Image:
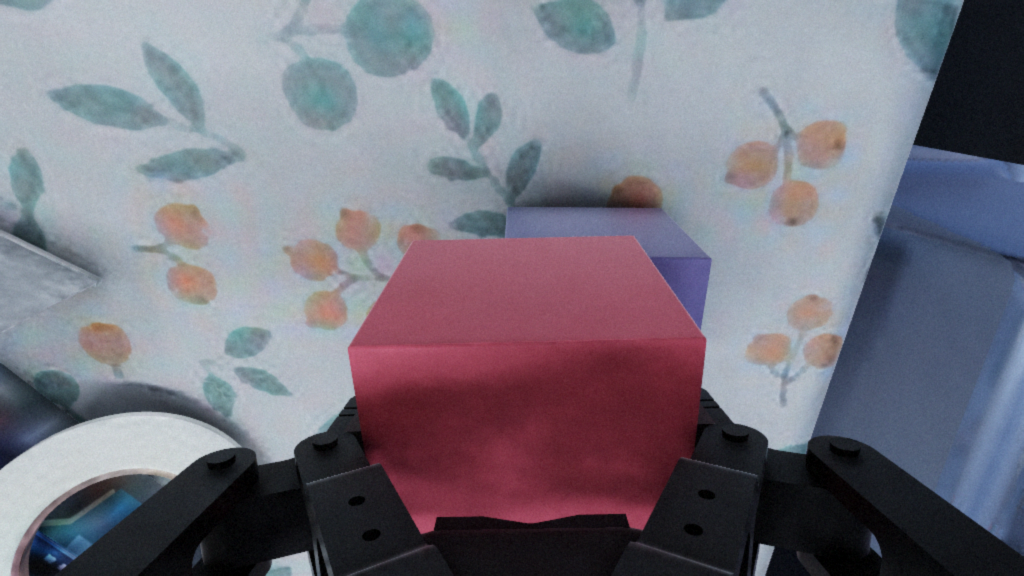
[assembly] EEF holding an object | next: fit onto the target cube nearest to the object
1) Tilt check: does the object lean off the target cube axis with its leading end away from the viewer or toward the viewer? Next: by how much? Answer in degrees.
0°
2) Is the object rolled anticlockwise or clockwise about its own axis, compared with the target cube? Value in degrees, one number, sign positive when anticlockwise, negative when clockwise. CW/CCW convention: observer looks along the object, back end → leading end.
3
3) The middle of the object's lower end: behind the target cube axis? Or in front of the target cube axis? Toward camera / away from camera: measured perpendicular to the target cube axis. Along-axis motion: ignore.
In front
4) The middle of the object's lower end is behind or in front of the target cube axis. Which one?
In front
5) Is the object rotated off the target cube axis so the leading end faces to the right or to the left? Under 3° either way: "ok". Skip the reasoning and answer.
ok
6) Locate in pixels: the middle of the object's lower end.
(525, 337)
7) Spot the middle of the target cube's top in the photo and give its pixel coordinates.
(600, 348)
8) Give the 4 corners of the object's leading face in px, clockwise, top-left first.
(411, 240), (635, 233), (624, 422), (431, 426)
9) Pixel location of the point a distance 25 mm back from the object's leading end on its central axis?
(526, 376)
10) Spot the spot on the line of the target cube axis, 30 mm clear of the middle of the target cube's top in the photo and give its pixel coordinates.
(614, 394)
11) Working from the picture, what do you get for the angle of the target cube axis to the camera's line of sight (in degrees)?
30°
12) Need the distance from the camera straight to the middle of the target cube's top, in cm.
19.9 cm
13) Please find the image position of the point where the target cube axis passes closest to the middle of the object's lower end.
(605, 363)
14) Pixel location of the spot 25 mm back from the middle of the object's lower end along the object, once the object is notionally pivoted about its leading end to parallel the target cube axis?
(527, 376)
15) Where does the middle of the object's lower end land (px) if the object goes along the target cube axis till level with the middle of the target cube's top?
(524, 323)
